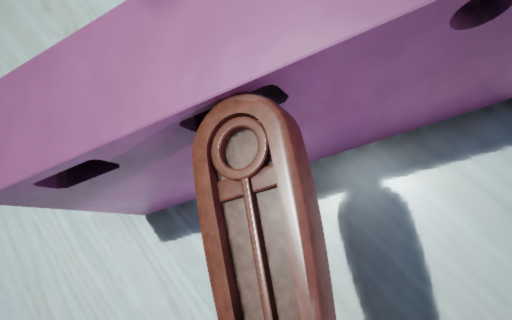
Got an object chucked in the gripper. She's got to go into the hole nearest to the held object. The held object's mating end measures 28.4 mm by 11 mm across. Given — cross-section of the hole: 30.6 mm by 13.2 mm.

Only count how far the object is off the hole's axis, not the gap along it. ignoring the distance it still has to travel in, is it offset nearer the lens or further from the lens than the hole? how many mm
nearer the lens, 6.2 mm

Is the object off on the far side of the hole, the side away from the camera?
No

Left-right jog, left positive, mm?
1.6 mm

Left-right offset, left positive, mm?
-1.6 mm
